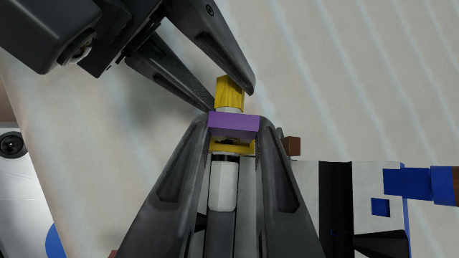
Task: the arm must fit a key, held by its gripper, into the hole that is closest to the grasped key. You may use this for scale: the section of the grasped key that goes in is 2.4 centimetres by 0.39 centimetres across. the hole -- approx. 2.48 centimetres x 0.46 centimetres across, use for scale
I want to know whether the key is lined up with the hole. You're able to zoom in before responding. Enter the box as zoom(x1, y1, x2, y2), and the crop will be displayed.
zoom(180, 60, 320, 200)
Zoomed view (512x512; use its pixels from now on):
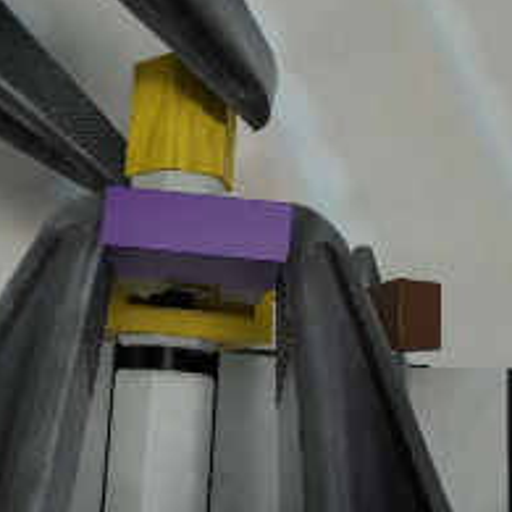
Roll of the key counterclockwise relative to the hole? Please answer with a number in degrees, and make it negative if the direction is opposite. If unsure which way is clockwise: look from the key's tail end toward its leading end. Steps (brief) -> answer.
Across its leading end, its midline runs from (128, 283) to (257, 296)
Matched to the hole, that would run from (128, 286) to (257, 294)
So it's rolled about 2° clockwise
Answer: -2
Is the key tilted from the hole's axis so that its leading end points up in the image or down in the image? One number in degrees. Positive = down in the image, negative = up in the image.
+10
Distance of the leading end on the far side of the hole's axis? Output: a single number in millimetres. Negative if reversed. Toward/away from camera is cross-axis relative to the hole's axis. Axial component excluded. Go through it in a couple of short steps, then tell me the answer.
Leading end at (192, 290), hole at (193, 296)
Gap along the axis ≈ 6.0 mm
Pushed straight in, it lands at (182, 294)
Its miss has a component of 9.0 px towards the camera
Scale that way ≈ 5.22 px/mm
Offset = 9.0 / 5.22 = 1.7 mm
Answer: -1.7
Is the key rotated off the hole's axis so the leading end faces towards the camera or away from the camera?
Away
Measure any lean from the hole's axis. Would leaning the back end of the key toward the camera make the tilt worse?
Yes
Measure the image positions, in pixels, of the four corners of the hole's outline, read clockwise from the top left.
(128, 271), (257, 286), (255, 320), (125, 306)
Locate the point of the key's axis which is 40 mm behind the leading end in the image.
(196, 228)
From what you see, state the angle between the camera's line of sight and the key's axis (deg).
11 deg
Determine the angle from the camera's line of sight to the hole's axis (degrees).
19 deg
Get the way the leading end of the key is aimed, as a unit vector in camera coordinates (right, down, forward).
[0.00, 0.24, 0.97]
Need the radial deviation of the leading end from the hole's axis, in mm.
2.0 mm
